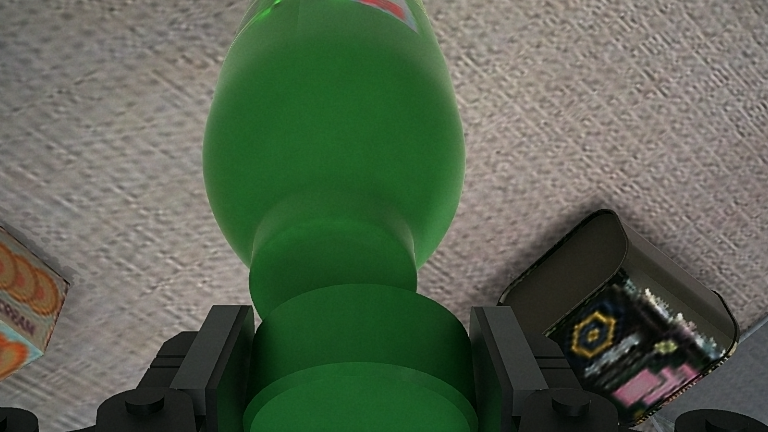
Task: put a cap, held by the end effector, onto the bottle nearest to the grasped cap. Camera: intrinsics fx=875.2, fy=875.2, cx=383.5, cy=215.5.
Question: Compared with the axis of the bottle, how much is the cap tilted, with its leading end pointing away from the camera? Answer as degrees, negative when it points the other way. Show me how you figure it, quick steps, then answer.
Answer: If it were straight, the cap would be seen about 43° from end-on
It's seen about 53° from end-on
Its back end leans 53 - 43 = 10° farther from the camera, so its leading end points closer to the camera
So: -10
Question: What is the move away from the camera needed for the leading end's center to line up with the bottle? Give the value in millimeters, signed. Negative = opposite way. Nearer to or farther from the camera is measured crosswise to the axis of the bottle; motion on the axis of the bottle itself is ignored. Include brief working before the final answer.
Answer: Leading end at (361, 356), bottle at (333, 292)
Gap along the axis ≈ 18.5 mm
Pushed straight on, it lands at (360, 293)
Its miss has a component of 0.5 px farther from the camera
Scale that way ≈ 3.93 px/mm
Offset = 0.5 / 3.93 = 0.1 mm
So: -0.1
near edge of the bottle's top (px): (332, 223)
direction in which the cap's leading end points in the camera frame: [0.00, -0.70, 0.72]
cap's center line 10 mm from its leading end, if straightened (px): (362, 396)
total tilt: 11°
